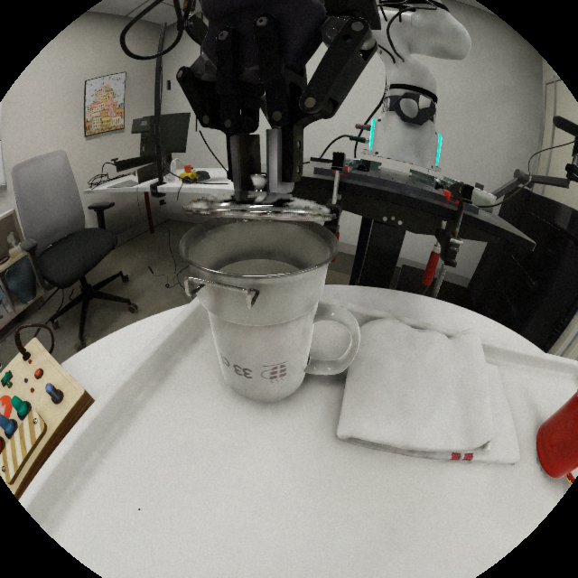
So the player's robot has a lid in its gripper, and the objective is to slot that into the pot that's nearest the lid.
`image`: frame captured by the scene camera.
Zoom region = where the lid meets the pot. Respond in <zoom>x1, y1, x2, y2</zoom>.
<zoom>130, 60, 410, 340</zoom>
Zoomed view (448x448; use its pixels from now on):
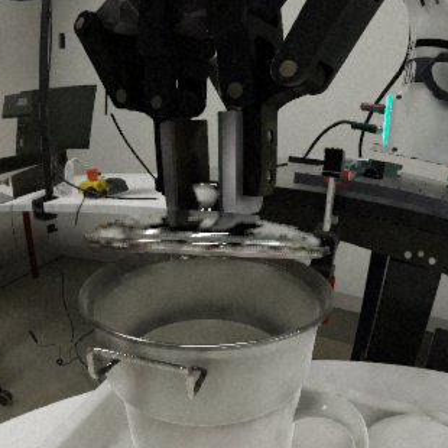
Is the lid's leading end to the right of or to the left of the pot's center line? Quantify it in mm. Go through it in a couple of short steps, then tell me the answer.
Leading end at (204, 245), pot at (206, 280)
Gap along the axis ≈ 14.3 mm
Pushed straight in, it lands at (204, 279)
Its miss has a component of 2.2 px to the left
Scale that way ≈ 2.54 px/mm
Offset = 2.2 / 2.54 = 0.9 mm
So: 0.9 mm left
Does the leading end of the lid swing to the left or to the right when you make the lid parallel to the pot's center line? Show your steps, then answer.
Leading end at (204, 245)
20 mm back along its center line: (208, 193)
If it were straight, that would be at (205, 193)
The difference has a component of 2.8 px to the right
At about 2.73 px/mm, that's 2.8 / 2.73 = 1.0 mm
Its top leans asin(1.0 / 20) = 3° that way, so its leading end points to the left
So: Right
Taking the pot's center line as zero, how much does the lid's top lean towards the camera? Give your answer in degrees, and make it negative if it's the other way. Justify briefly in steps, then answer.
If it were straight, the lid would be seen about 73° from end-on
It's seen about 86° from end-on
Its top leans 86 - 73 = 13° further from the camera, so its leading end points nearer to the camera
So: -13
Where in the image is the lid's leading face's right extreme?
(319, 254)
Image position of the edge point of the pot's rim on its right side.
(325, 282)
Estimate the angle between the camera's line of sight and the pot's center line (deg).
68
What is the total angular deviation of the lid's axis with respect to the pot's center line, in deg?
13
